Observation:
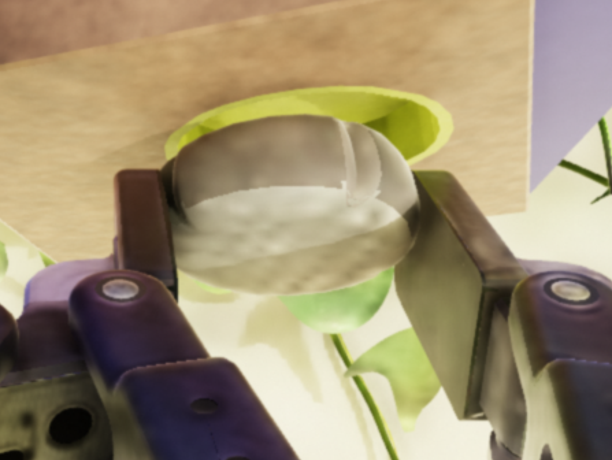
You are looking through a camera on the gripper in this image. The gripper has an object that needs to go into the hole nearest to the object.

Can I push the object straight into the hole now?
Not yet. Tilt the object's rear end 12° to the far side, pivoting on its leading end. Move the object 5.1 mm right and 3.3 mm to the far side. Then slide it straight in.
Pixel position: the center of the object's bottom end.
(276, 168)
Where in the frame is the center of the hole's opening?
(306, 143)
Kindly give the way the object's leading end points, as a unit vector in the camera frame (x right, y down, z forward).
[0.00, -0.82, 0.58]
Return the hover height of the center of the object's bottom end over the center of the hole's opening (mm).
5.2
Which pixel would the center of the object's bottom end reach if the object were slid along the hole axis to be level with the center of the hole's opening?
(273, 138)
